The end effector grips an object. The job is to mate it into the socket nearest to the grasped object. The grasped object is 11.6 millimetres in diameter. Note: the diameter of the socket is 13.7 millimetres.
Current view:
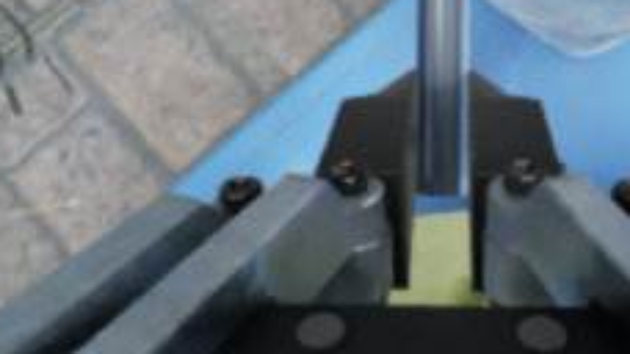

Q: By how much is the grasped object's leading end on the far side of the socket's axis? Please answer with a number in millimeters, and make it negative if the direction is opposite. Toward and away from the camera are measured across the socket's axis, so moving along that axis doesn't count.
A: -0.2

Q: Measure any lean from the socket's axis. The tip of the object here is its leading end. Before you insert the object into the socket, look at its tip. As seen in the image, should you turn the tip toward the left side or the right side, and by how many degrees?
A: The right side, 10.1 degrees

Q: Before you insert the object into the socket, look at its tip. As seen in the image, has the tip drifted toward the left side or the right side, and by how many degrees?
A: The left side, 10.1 degrees

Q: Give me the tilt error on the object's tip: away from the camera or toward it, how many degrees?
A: Toward the camera, 21.6°

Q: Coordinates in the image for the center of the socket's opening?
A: (457, 295)

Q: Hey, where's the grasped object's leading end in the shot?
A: (441, 192)

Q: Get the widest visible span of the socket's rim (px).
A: 60

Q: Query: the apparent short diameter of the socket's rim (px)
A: 39

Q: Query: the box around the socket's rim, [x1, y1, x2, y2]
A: [428, 276, 487, 316]

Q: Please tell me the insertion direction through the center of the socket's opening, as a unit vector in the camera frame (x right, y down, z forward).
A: [0.16, 0.93, 0.32]

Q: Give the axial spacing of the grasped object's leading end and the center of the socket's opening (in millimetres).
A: 27.2

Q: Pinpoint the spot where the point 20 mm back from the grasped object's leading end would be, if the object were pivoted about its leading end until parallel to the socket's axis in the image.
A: (427, 108)

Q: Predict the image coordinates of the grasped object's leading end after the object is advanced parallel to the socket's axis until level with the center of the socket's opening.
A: (459, 295)
